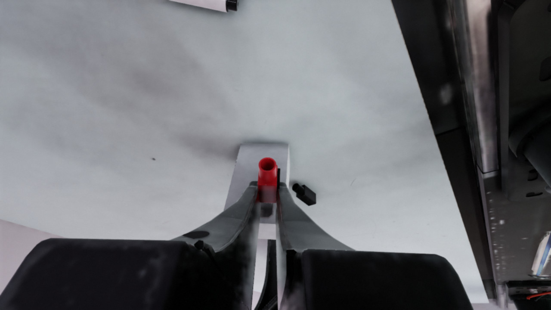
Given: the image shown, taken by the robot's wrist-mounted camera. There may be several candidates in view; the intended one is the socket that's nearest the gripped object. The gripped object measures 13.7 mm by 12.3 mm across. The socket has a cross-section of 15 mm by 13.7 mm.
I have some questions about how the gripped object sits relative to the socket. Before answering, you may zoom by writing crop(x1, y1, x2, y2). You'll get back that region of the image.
crop(230, 150, 330, 250)
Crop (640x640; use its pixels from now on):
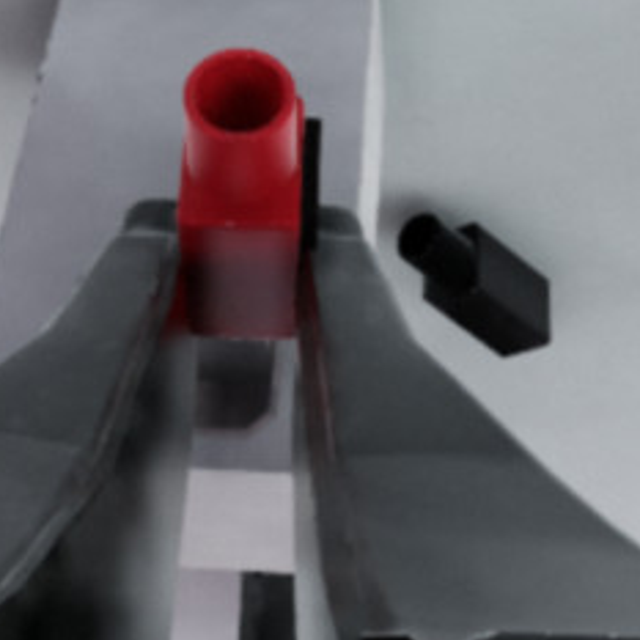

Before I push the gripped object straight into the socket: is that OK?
No. Tilt the gripped object's rear end 4.3 degrees to the left and 5.1 degrees away from the viewer, pivoting on its leading end. Turn it 2.6 degrees clockwise, as seen from its rear end. Shift the gripped object 6.5 mm to the left and 2.9 mm away from the viewer. Then push it straight in.

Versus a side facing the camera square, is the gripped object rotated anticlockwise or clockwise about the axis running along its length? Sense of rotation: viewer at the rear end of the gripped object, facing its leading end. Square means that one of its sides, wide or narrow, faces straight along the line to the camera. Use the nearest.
Clockwise
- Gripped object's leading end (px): [254, 275]
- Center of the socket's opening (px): [213, 364]
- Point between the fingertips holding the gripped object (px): [255, 181]
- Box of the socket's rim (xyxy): [143, 302, 279, 430]
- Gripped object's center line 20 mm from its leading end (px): [251, 175]
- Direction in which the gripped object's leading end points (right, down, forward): [-0.01, 0.58, 0.81]
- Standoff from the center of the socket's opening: 21.4 mm
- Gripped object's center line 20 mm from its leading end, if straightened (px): [230, 162]
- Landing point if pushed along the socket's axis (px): [274, 372]
